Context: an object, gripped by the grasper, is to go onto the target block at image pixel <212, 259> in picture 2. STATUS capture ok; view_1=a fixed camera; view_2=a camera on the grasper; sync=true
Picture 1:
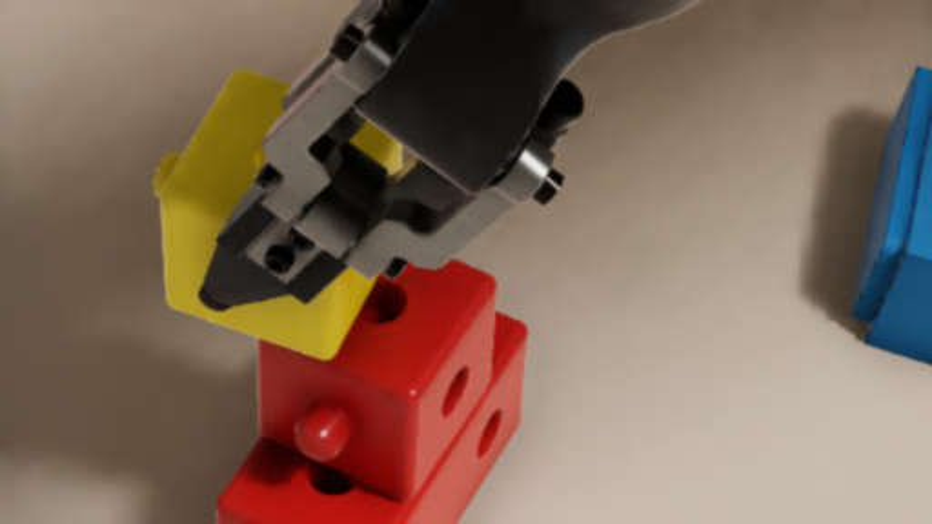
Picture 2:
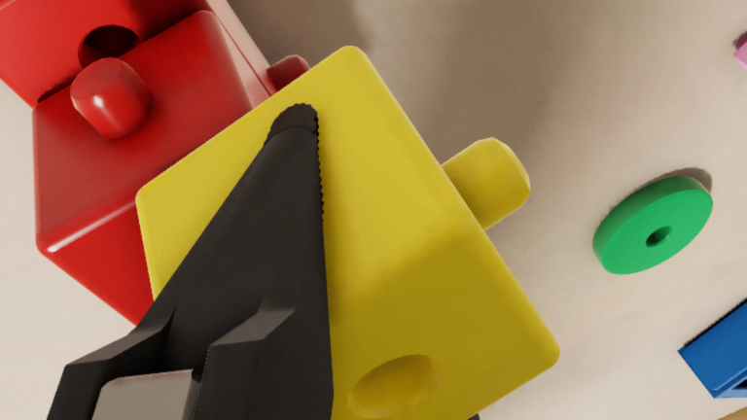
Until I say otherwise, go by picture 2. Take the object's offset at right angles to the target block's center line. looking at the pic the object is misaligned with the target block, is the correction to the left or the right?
to the left

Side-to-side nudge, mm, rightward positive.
-16 mm

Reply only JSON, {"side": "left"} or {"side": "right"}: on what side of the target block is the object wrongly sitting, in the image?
{"side": "right"}

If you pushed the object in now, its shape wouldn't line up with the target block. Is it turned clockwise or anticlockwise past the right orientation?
It's turned anticlockwise past it.

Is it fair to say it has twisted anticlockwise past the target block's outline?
Yes

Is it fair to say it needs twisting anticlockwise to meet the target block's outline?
No

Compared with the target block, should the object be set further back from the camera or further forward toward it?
Further back

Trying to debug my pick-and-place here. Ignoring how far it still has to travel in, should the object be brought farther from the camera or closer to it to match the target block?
Farther
